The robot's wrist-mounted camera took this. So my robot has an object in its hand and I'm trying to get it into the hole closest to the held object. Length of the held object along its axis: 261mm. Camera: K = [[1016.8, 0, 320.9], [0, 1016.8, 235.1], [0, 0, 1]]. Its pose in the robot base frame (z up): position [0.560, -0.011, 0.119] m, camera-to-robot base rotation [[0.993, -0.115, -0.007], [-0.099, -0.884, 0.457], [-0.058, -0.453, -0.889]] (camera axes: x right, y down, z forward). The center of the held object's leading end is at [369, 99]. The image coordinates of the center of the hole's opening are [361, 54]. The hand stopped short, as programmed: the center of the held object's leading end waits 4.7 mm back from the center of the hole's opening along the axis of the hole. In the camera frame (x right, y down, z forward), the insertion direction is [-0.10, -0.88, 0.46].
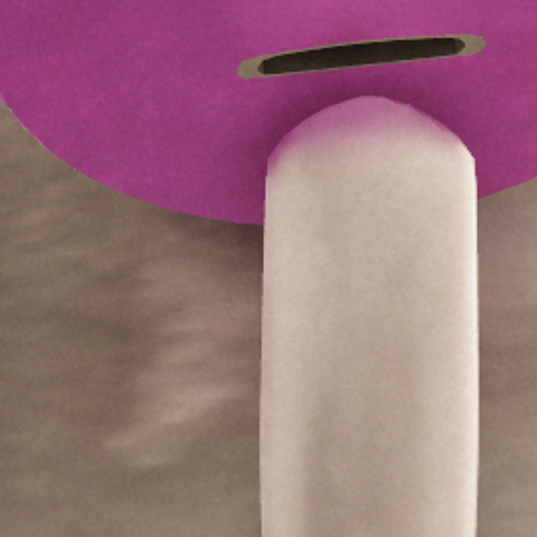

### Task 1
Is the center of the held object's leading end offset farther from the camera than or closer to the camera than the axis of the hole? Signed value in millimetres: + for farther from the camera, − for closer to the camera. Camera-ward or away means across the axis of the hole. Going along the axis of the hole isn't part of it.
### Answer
-0.2
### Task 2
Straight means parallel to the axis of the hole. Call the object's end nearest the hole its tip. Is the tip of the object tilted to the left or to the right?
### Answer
The tip is tilted to the right.
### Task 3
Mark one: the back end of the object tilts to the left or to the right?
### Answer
left
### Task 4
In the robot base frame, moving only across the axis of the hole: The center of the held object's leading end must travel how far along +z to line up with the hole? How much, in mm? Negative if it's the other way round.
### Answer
-0.2
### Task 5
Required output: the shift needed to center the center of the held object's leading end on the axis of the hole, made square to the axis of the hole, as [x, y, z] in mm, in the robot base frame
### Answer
[-0.1, 0.0, -0.2]
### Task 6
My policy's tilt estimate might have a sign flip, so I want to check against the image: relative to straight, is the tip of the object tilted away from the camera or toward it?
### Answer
The tip is tilted toward the camera.
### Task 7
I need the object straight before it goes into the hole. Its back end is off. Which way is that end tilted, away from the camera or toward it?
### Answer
Away from the camera.
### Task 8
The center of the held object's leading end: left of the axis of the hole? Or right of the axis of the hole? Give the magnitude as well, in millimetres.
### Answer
right, 0.1 mm
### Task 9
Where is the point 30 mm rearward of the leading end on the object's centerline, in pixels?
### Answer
[374, 476]
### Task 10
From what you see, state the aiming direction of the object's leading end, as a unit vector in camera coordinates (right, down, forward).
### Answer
[0.00, -0.96, 0.27]
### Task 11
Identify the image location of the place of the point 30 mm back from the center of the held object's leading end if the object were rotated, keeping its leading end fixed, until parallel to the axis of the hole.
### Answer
[422, 461]
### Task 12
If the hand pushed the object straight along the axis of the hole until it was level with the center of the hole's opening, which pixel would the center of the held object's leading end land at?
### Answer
[362, 52]
